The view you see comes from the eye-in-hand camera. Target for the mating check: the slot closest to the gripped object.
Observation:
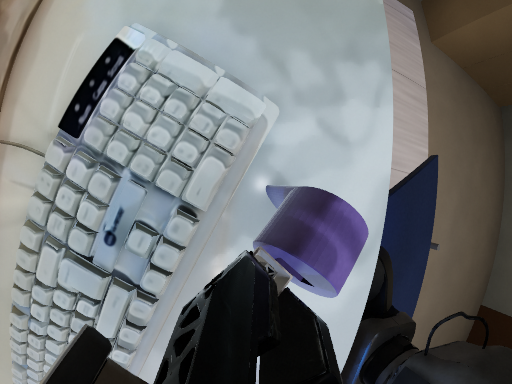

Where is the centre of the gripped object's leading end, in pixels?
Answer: [273, 261]
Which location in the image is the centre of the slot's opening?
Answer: [293, 272]
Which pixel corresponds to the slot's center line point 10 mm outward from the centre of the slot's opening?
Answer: [281, 289]
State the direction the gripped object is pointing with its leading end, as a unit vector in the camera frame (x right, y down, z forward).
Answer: [0.61, -0.69, 0.40]
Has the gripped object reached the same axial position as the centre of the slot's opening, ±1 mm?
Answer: Yes
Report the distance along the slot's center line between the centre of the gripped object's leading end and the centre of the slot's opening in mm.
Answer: 0.6 mm
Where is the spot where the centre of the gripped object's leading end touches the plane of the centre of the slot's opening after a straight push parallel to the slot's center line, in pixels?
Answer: [273, 259]
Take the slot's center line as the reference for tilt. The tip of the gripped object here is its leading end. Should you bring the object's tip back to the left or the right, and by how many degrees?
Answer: The left, 2°
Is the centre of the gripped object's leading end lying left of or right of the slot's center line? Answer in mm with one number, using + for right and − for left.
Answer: -10.9
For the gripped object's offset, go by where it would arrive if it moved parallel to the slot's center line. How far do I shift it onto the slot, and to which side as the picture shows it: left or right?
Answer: 10.9 mm to the right
